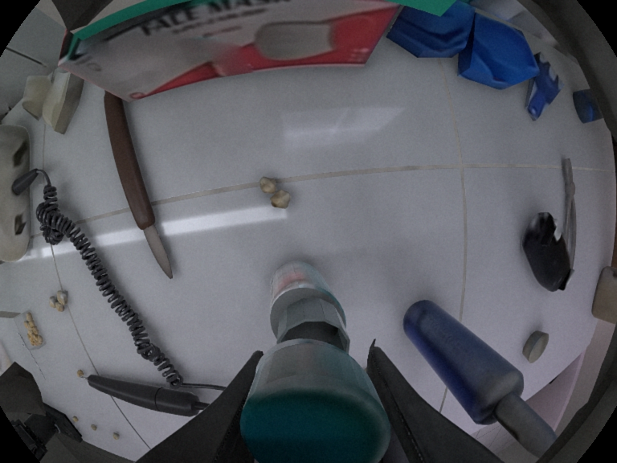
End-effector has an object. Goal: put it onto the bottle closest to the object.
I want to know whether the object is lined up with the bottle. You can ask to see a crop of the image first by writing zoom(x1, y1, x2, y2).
zoom(140, 213, 390, 463)
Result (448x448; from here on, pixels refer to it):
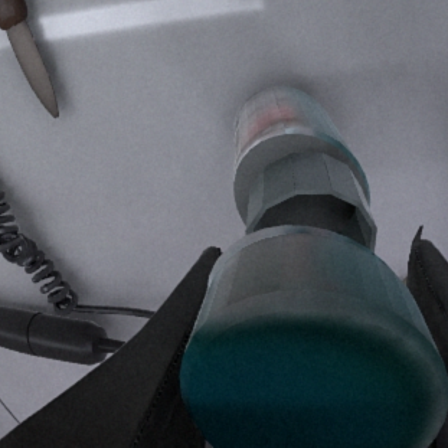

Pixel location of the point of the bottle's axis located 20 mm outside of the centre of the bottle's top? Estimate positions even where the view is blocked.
(320, 302)

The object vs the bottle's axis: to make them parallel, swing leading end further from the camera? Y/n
no

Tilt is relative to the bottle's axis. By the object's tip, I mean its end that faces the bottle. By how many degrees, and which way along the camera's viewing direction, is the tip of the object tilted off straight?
12° away from the camera

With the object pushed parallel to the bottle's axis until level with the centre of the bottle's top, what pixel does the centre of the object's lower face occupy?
(300, 243)

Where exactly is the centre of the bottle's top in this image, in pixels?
(311, 244)

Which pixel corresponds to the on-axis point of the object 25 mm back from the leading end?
(300, 429)

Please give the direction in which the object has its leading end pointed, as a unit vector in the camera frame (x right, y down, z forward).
[0.06, 0.06, 1.00]

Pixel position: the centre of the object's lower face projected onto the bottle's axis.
(324, 331)

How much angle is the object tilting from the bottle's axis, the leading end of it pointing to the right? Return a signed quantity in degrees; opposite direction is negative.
6

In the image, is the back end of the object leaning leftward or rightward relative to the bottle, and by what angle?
Leftward, 6°

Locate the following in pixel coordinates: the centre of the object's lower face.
(310, 330)

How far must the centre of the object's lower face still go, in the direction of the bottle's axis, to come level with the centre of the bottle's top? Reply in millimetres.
28 mm
